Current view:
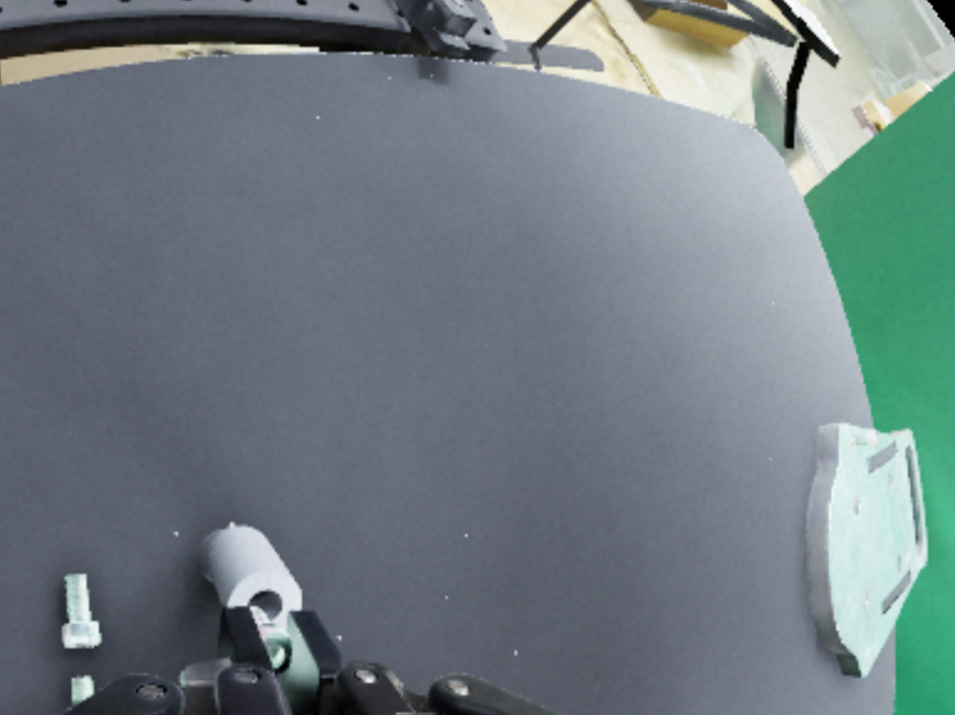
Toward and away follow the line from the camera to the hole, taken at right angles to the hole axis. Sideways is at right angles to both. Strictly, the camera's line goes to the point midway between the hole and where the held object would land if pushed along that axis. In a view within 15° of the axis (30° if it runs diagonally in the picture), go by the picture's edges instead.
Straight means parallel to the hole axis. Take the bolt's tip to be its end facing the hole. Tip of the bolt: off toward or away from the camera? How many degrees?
Away, 5°

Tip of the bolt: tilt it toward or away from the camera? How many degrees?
Toward, 5°

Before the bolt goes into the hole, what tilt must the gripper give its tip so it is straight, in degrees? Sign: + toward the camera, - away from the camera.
+5°

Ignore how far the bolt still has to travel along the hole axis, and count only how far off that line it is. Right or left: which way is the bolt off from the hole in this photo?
It's off to the left.

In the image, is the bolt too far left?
Yes

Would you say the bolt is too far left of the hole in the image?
Yes
